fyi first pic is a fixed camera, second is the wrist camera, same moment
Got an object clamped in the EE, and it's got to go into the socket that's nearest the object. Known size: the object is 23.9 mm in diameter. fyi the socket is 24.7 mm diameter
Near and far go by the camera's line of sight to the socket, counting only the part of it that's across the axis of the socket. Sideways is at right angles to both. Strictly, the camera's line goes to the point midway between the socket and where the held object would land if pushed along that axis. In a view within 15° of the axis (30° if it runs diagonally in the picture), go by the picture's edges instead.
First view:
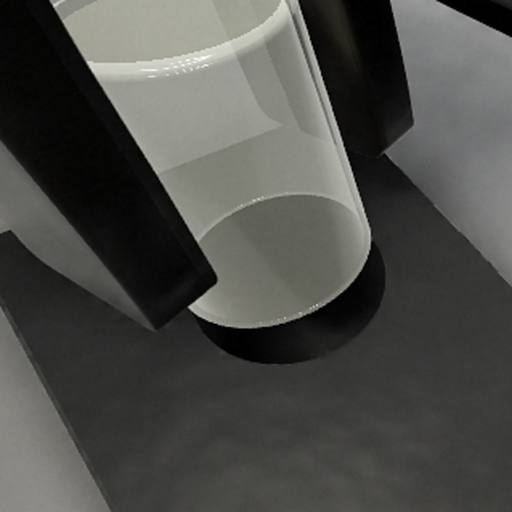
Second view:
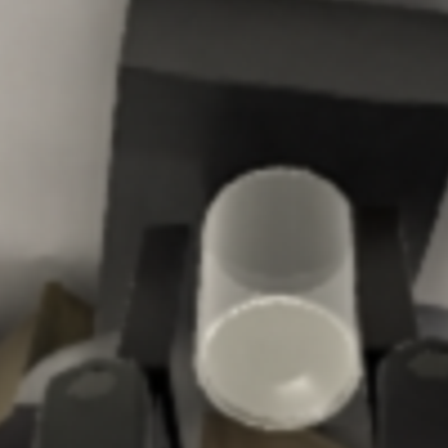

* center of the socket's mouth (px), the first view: (293, 278)
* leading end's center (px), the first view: (278, 252)
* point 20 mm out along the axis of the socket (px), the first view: (273, 186)
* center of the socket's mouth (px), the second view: (281, 223)
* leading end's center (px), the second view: (280, 235)
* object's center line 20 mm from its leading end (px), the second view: (279, 309)
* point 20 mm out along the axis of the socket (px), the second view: (282, 318)
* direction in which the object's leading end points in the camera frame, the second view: [0.04, -0.43, 0.90]
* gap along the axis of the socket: 0.0048 m
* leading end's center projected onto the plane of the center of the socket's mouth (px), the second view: (280, 214)
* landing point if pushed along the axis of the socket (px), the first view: (282, 271)
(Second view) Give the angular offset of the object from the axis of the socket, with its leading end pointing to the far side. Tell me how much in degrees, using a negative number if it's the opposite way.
13.8
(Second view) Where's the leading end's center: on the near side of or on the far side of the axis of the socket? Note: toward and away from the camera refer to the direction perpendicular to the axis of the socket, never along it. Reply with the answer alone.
near side
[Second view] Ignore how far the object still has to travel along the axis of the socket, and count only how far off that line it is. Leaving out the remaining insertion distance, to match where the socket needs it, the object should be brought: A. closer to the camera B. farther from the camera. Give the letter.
B
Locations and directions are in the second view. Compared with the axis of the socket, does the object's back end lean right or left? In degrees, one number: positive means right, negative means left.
-1.0
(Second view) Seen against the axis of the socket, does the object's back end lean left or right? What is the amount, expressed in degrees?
left, 1.0°
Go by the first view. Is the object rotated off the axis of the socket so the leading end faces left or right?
right
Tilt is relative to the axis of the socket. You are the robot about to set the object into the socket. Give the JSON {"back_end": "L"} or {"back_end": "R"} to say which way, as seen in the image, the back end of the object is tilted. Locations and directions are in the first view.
{"back_end": "L"}
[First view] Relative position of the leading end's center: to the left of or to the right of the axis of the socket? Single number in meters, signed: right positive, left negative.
-0.0011
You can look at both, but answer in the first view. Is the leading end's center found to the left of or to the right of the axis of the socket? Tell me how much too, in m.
left, 0.0011 m
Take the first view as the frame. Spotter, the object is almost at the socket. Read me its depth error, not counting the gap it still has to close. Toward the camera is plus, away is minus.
-1.6 mm
